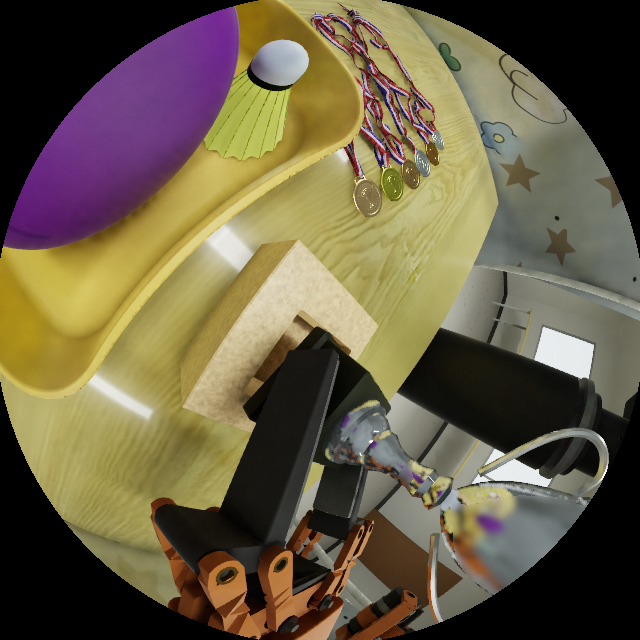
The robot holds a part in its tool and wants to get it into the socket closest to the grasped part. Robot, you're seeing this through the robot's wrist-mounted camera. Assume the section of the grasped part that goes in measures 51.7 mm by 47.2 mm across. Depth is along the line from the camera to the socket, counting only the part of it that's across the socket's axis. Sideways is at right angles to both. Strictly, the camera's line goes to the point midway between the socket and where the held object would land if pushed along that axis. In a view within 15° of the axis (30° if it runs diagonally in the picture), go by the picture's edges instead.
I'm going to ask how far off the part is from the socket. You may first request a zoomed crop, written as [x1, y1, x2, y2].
[170, 220, 520, 570]
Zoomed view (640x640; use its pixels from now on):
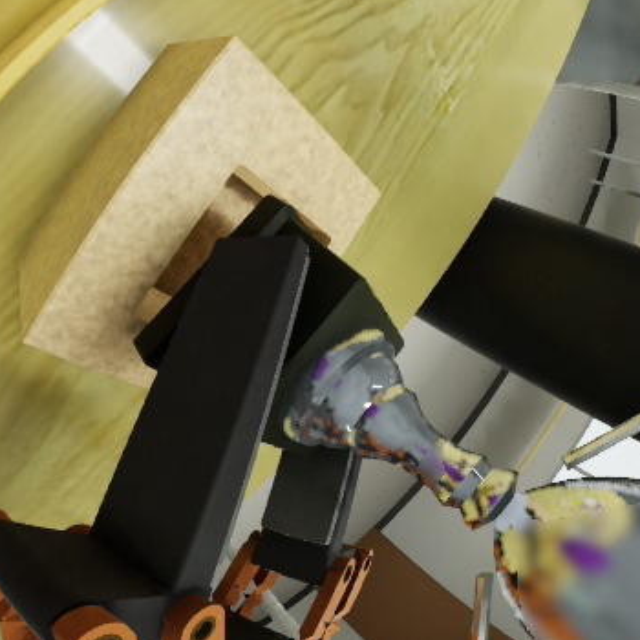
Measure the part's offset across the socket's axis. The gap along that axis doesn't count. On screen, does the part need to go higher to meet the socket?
Yes
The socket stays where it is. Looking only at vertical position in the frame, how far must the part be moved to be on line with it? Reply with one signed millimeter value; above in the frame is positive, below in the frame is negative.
+6.3 mm
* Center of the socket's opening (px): (243,275)
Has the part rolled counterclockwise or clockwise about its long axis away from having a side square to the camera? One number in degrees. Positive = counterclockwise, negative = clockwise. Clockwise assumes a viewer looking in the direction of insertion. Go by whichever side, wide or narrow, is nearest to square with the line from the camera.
2
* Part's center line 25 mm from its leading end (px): (306,360)
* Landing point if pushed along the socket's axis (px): (227,289)
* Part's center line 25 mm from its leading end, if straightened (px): (300,359)
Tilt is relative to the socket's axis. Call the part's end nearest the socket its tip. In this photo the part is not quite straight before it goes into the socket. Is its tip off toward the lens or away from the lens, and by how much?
Toward the lens, 5°
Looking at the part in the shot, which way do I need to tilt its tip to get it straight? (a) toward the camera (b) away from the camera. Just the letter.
b
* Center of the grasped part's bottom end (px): (248,309)
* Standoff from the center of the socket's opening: 12.6 mm
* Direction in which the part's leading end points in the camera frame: [-0.60, -0.30, 0.74]
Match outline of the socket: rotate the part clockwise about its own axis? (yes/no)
No
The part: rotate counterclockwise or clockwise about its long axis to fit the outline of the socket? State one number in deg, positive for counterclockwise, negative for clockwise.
10
